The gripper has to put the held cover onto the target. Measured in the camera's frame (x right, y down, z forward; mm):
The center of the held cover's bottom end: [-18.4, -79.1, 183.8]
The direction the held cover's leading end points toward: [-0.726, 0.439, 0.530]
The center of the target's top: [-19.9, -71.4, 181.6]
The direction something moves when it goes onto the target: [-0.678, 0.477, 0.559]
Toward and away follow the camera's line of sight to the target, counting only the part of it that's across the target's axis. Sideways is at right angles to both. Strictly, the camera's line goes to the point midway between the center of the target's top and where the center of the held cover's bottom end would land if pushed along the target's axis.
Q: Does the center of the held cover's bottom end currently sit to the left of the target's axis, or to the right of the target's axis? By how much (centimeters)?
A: 0.29 cm left
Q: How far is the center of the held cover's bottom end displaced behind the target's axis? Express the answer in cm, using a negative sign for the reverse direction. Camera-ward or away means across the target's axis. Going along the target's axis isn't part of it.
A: 0.68
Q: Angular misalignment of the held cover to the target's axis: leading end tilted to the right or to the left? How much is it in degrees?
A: 4 deg left
